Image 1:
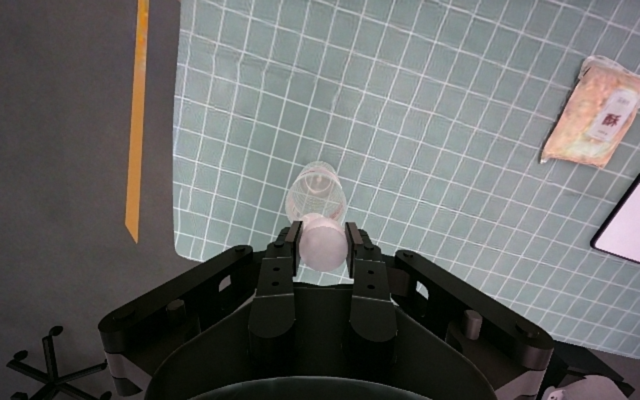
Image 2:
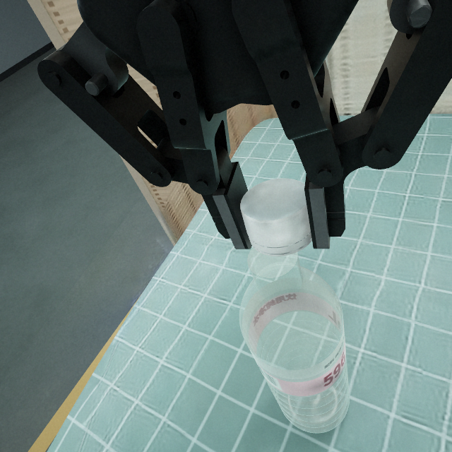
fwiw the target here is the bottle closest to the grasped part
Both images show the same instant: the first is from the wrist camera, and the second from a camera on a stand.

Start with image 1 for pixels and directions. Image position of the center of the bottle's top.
(313, 228)
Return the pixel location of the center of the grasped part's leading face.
(323, 238)
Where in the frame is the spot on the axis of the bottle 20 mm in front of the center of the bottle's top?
(312, 239)
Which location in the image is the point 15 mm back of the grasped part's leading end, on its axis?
(323, 246)
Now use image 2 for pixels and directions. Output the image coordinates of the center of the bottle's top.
(272, 256)
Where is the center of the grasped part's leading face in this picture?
(281, 232)
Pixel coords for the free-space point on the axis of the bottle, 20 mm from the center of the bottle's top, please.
(264, 231)
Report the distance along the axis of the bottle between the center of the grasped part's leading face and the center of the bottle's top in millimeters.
18.2 mm
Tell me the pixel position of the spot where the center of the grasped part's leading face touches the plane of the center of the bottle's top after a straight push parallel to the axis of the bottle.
(287, 256)
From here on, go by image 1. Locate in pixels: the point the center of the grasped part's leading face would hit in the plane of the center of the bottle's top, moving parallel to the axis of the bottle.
(323, 228)
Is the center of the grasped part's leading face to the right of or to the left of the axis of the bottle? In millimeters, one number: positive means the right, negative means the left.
8.0
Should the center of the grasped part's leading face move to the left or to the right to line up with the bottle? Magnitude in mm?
8.0 mm left
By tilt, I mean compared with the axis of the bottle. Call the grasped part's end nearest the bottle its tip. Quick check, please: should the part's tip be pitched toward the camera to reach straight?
Yes
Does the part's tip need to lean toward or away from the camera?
It needs to lean toward the camera.
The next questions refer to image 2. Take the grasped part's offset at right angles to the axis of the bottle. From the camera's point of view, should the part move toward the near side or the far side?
Toward the far side.
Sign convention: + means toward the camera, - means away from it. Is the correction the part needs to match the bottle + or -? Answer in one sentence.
The correction is -.
